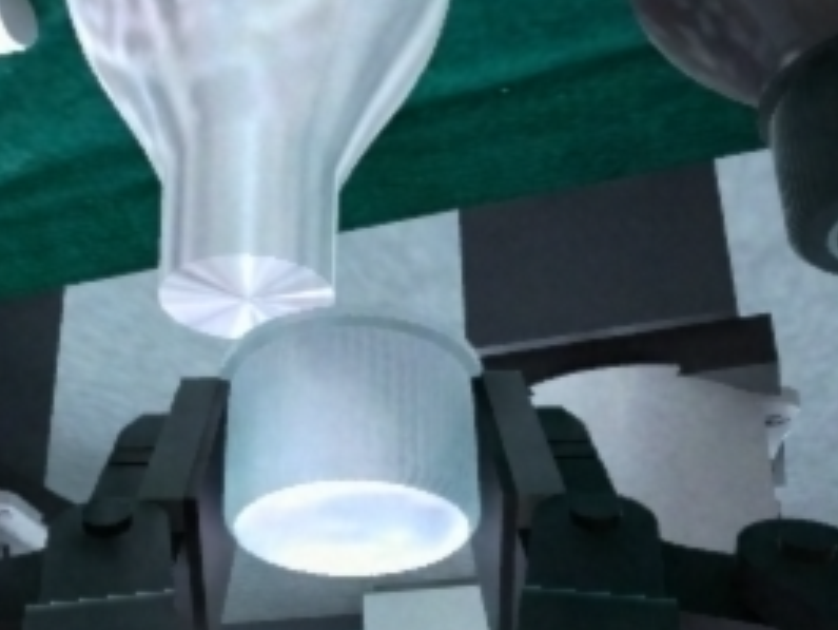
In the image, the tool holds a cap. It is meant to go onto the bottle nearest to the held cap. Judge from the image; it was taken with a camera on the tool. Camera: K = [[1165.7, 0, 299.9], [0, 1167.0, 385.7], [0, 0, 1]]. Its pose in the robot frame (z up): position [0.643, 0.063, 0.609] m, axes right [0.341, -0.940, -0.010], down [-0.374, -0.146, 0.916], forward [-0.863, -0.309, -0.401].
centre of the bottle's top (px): (246, 301)
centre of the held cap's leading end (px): (350, 378)
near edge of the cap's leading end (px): (357, 304)
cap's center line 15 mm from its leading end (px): (350, 480)
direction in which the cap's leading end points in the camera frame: [0.02, -0.86, 0.51]
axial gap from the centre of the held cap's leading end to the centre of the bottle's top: 18 mm
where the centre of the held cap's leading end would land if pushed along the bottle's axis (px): (349, 263)
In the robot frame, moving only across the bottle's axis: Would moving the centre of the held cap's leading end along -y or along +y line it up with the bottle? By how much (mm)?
10 mm +y
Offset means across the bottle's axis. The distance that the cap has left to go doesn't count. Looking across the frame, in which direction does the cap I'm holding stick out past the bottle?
To the right.
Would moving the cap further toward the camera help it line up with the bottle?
No
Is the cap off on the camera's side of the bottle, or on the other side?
the camera's side
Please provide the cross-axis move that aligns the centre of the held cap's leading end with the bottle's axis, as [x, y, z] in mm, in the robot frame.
[-15.8, 9.9, 0.0]
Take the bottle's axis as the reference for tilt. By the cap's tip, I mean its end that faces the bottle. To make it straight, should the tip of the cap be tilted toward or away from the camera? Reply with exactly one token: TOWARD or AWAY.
TOWARD
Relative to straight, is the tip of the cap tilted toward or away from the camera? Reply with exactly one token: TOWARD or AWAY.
AWAY
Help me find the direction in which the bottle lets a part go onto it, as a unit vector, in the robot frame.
[0.00, 0.00, -1.00]
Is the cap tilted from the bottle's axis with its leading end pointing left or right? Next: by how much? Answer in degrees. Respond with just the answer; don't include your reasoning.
0°
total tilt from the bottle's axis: 7°
